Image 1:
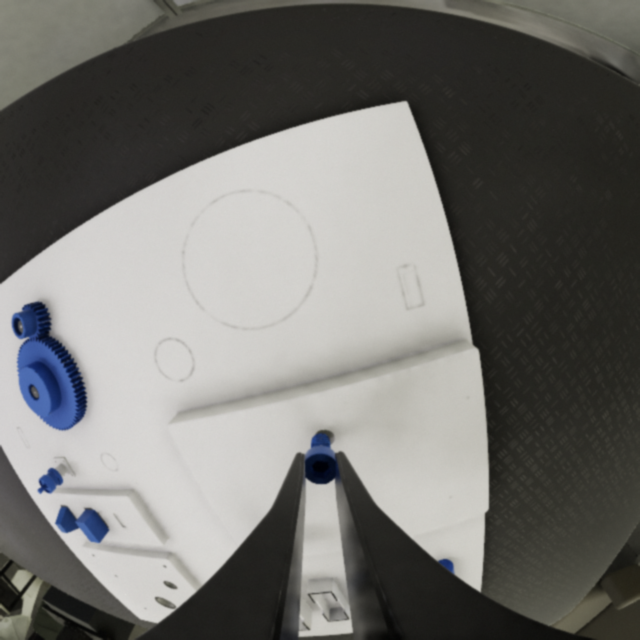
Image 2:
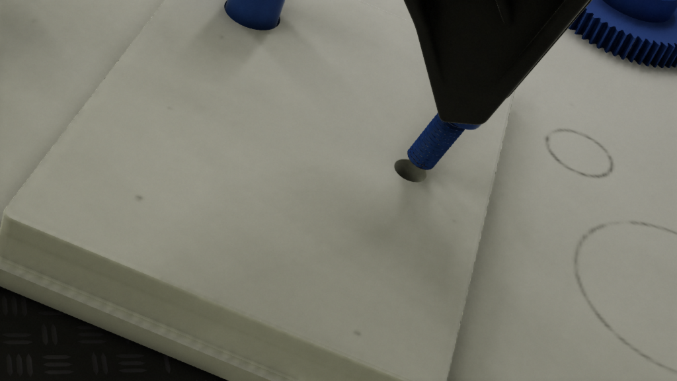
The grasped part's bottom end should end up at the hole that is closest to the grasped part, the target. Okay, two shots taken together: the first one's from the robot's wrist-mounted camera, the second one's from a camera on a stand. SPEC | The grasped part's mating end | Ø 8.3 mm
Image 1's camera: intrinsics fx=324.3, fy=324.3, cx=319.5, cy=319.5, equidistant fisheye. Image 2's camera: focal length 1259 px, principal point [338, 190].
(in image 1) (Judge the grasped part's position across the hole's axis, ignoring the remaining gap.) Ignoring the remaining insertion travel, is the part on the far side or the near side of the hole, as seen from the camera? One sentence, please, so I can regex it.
It is on the near side.
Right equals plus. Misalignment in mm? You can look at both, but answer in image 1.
-1.6 mm
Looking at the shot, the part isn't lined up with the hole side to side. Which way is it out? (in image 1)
Left
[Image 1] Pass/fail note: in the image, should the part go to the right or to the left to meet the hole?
To the right
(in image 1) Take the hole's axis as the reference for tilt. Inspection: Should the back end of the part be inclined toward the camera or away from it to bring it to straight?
The back end should be inclined 12° away from the camera.
